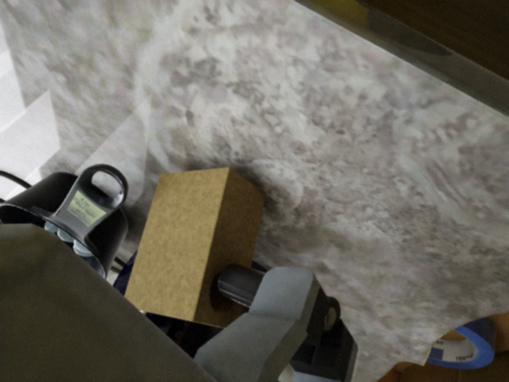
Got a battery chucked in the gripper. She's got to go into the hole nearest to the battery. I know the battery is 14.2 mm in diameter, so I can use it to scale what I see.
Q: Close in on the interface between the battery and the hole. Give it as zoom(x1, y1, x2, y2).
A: zoom(170, 220, 300, 350)
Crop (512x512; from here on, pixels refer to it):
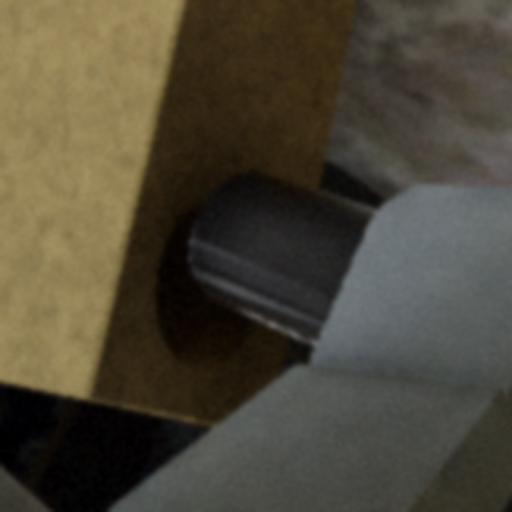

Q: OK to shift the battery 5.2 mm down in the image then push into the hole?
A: Not yet. Swing the battery's rear end 10 degrees up in the image and 7 degrees away from the camera, pivoting on its leading end. Then make that move, and slide it straight in.
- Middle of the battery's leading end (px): (238, 234)
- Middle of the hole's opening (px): (213, 282)
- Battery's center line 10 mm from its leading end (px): (303, 260)
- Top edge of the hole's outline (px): (225, 198)
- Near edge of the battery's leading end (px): (188, 225)
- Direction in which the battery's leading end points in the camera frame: [-0.69, -0.10, 0.72]
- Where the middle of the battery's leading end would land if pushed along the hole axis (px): (223, 232)
